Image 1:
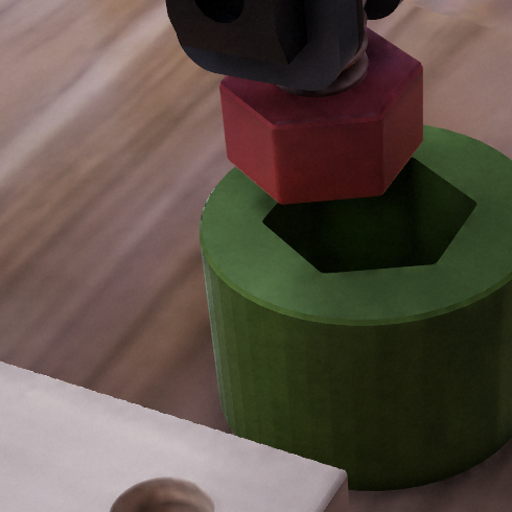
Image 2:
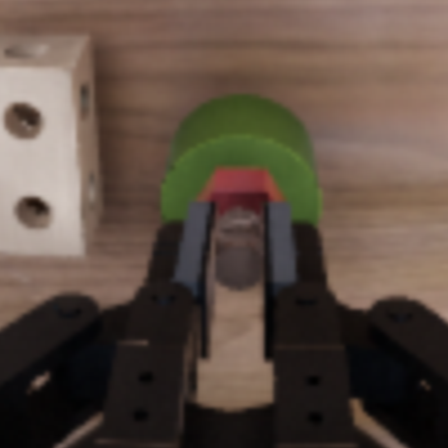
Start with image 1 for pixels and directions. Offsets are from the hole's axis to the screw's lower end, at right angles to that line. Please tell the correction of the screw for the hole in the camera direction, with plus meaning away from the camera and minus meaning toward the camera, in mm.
-3.1 mm

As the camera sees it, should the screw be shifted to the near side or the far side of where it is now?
the near side

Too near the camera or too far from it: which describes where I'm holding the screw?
Too far from it.

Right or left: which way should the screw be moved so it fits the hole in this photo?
right
